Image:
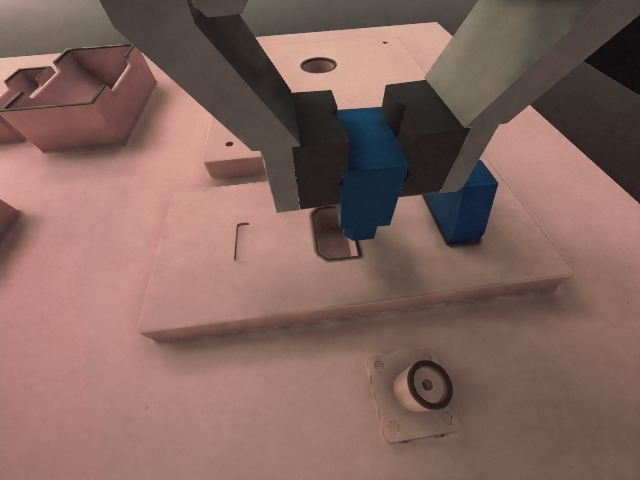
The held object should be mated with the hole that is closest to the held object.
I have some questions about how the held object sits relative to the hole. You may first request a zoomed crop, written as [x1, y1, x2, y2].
[250, 100, 460, 310]
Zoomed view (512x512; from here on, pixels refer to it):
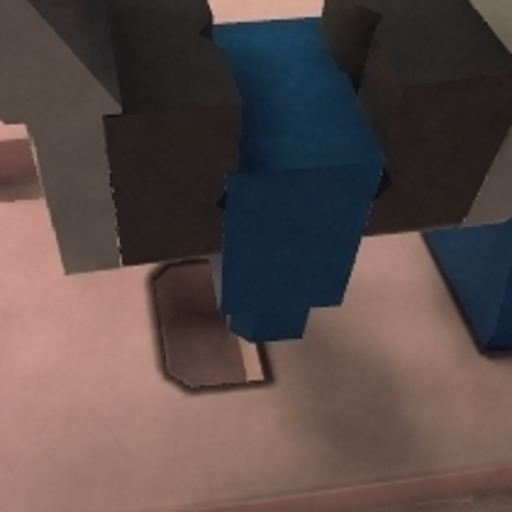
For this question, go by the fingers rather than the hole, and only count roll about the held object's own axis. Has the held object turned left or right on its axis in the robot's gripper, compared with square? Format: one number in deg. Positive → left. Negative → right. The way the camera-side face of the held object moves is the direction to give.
+3
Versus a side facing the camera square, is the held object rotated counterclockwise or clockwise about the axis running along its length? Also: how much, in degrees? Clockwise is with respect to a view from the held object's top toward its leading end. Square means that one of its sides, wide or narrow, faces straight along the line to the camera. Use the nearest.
counterclockwise, 15 degrees
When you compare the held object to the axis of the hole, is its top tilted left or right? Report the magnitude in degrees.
0 degrees
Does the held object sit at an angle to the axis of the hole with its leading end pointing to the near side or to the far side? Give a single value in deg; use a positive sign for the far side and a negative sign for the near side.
-1
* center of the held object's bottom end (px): [254, 284]
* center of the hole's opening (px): [204, 317]
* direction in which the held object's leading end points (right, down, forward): [0.02, 0.58, 0.81]
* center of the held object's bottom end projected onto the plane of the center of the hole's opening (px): [249, 323]
